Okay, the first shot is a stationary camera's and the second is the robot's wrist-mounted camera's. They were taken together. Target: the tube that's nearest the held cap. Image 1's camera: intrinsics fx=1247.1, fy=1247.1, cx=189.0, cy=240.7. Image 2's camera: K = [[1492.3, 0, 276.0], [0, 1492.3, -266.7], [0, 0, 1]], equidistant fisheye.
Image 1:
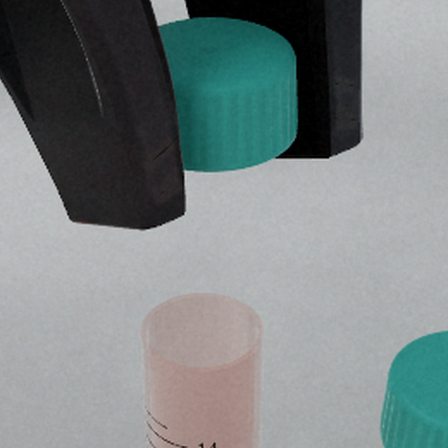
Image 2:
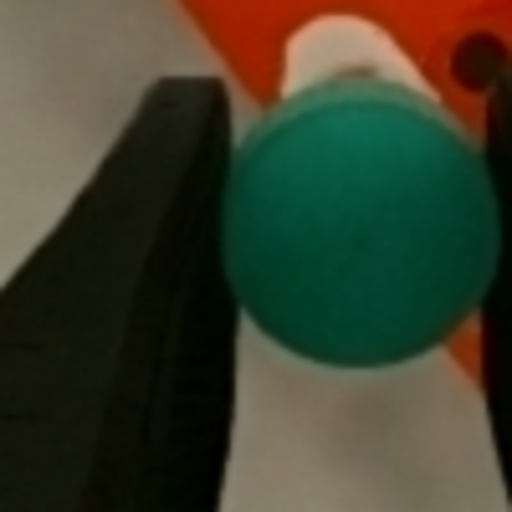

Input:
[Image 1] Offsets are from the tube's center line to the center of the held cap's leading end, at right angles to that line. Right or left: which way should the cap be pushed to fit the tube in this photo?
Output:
It should be pushed to the left.
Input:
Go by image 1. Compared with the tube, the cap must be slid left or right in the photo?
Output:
Left
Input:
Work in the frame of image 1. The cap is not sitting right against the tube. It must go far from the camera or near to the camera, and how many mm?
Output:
Near to the camera, by 1.3 mm.
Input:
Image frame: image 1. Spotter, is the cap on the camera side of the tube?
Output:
No
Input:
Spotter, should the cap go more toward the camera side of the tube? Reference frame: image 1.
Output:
Yes
